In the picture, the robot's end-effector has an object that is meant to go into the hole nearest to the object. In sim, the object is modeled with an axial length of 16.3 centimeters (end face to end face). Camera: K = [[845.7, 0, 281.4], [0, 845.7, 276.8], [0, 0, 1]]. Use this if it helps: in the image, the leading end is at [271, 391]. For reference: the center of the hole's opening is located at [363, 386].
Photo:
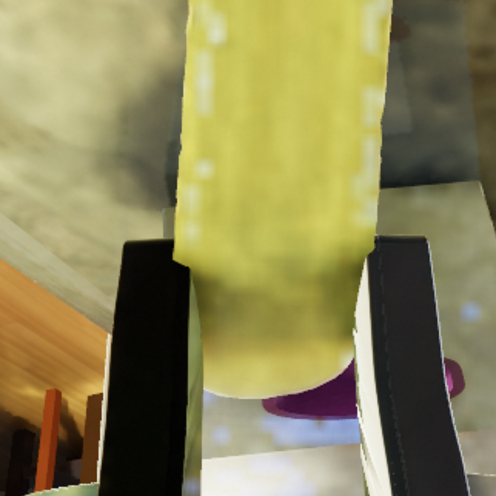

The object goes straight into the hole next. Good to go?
No. Move the object 13 mm to the right and 6 mm further from the camera. Then slide it straight in.

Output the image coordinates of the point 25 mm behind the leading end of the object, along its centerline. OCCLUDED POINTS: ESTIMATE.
[266, 311]

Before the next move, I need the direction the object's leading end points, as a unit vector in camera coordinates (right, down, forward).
[0.01, 0.49, 0.87]

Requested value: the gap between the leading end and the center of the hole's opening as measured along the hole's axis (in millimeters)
8

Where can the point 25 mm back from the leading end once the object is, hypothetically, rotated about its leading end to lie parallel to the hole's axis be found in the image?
[270, 308]

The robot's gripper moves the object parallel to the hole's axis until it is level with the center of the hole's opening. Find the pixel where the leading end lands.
[271, 412]
